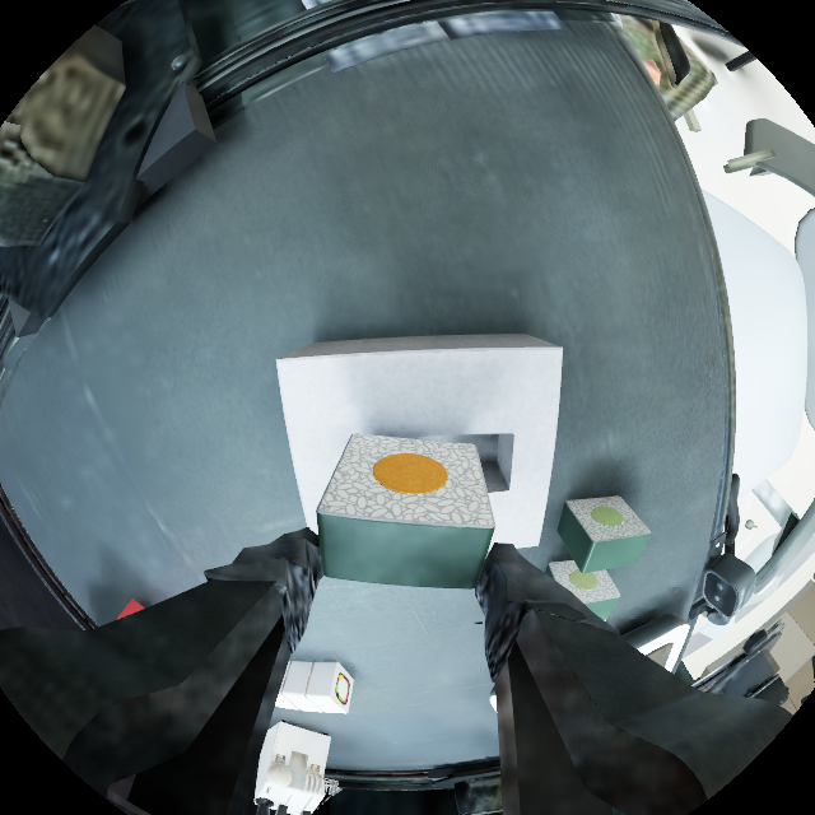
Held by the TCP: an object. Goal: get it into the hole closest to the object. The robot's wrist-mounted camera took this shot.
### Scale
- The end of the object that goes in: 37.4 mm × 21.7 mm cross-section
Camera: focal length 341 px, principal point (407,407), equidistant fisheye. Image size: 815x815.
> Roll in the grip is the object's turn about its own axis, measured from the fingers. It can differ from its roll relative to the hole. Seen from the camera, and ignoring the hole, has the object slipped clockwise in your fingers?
No
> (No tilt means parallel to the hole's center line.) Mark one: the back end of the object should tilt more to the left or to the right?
right
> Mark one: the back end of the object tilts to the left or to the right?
left
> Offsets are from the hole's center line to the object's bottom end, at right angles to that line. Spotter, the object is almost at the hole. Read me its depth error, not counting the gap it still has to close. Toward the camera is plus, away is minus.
+7.2 mm
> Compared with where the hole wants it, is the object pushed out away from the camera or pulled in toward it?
Pulled in
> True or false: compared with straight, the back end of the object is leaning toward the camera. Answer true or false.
false
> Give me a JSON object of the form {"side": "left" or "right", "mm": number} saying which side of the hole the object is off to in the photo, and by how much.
{"side": "left", "mm": 14.9}
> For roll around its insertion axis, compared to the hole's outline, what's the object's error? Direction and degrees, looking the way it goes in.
Clockwise 7°
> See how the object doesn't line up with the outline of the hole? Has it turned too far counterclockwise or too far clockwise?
clockwise
